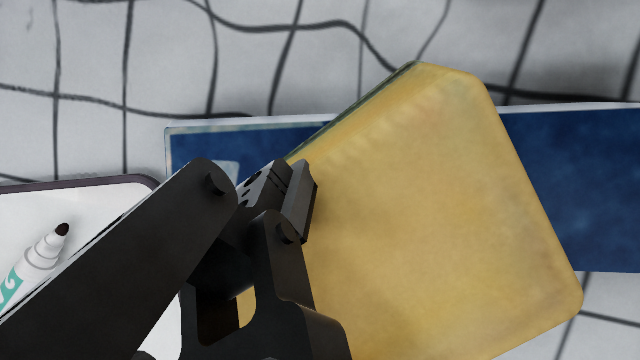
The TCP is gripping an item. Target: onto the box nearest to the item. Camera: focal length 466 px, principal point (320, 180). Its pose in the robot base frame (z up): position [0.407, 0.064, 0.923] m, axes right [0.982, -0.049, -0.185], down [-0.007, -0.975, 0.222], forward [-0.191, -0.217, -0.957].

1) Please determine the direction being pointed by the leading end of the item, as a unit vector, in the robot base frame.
[0.02, 0.10, -0.99]
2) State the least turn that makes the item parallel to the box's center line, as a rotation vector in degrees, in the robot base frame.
[-6, 1, 0]
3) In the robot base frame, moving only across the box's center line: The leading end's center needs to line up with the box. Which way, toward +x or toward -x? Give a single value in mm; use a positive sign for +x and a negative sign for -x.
16.9
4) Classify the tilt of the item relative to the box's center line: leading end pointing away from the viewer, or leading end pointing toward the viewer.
toward
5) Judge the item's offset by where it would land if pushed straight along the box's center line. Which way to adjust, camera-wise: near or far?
Near.
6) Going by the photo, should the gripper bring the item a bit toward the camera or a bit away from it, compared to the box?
A bit toward the camera, 15.5 mm.
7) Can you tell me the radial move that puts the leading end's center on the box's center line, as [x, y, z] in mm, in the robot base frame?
[16.9, 12.0, 0.0]
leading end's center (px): (353, 233)
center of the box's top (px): (402, 193)
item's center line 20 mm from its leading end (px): (345, 260)
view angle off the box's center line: 15°
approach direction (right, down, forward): [0.18, -0.22, 0.96]
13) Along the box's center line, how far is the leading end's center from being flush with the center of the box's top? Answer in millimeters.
Unclear when looking along the axis: probably 0 to 16 mm. A side view would help.
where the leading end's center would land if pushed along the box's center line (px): (356, 225)
